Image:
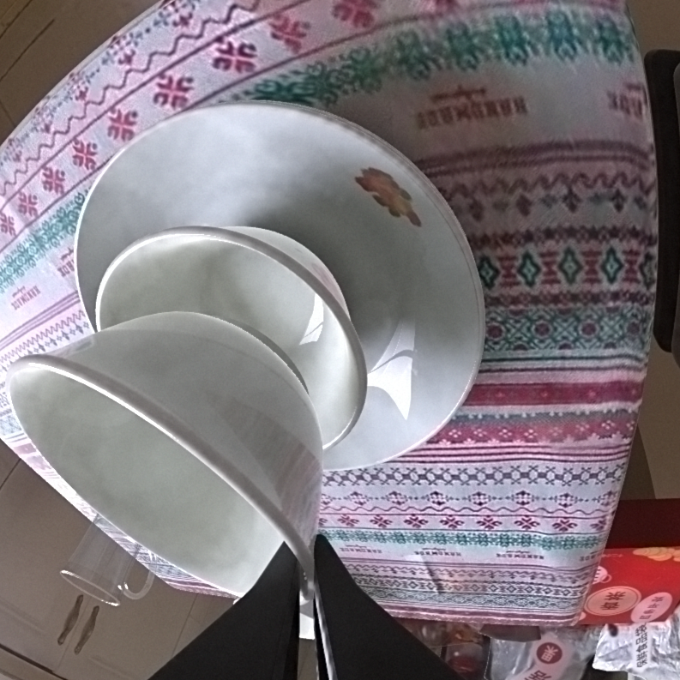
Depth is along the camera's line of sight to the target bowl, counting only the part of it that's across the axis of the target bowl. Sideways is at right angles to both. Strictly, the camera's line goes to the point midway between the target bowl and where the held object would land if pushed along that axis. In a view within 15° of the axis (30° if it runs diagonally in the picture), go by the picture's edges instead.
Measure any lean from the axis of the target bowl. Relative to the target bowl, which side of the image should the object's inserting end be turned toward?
Left
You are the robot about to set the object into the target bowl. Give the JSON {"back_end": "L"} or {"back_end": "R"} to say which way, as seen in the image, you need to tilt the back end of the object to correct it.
{"back_end": "R"}
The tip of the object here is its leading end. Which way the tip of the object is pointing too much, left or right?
It points too much to the right.
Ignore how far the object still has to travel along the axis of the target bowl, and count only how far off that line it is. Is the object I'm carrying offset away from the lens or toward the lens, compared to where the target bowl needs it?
It's offset toward the lens.
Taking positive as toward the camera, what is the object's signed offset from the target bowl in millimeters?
+8 mm
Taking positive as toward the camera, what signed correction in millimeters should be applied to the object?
-8 mm
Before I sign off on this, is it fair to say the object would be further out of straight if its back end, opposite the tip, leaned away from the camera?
Yes
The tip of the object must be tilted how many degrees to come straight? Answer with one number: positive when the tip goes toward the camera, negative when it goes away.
-7°
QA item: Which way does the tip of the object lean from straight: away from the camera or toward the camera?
The tip leans 7° toward the camera.
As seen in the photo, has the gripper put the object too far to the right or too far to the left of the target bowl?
It has put it too far to the right.
